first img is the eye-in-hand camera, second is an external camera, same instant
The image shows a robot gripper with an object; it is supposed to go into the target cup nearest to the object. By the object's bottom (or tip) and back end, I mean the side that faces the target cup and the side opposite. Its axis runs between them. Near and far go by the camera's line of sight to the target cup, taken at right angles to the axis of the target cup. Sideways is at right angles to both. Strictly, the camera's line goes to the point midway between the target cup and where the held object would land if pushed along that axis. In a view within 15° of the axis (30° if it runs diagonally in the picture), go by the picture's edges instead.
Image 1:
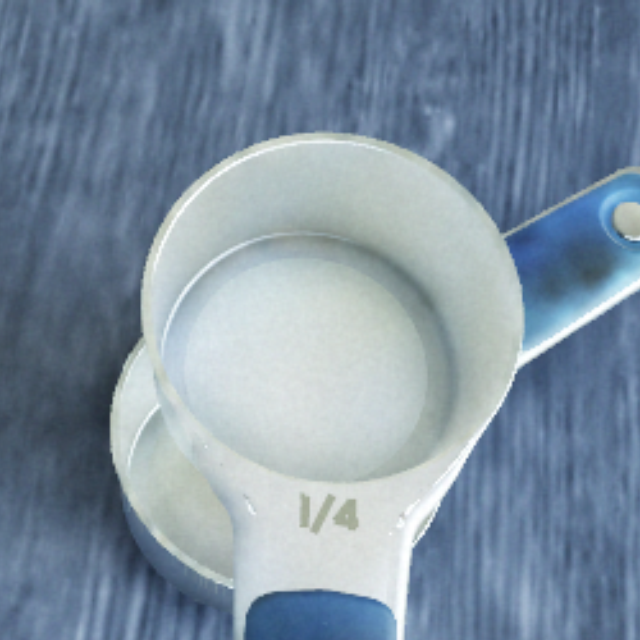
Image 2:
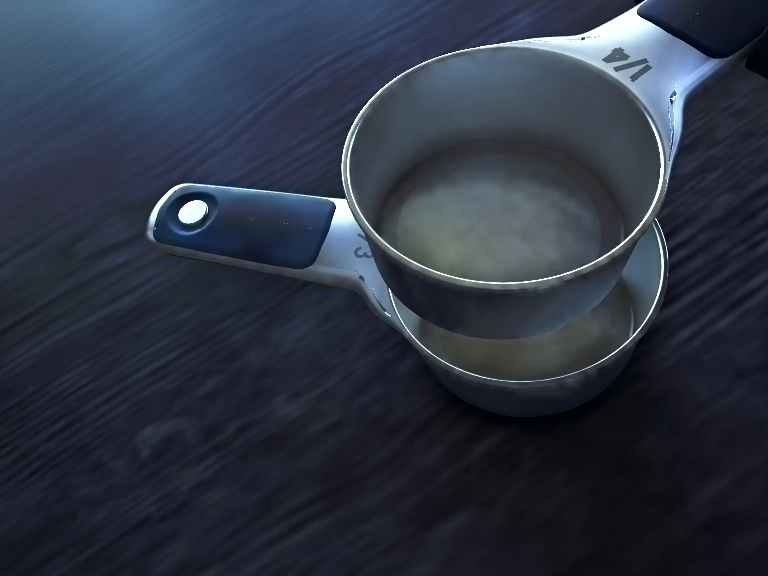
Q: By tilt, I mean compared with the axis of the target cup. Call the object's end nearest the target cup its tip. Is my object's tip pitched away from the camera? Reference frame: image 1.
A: Yes.
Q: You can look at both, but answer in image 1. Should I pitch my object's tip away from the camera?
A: No.
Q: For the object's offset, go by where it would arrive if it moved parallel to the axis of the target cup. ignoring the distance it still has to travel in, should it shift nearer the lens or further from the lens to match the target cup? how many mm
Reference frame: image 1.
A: nearer the lens, 5 mm
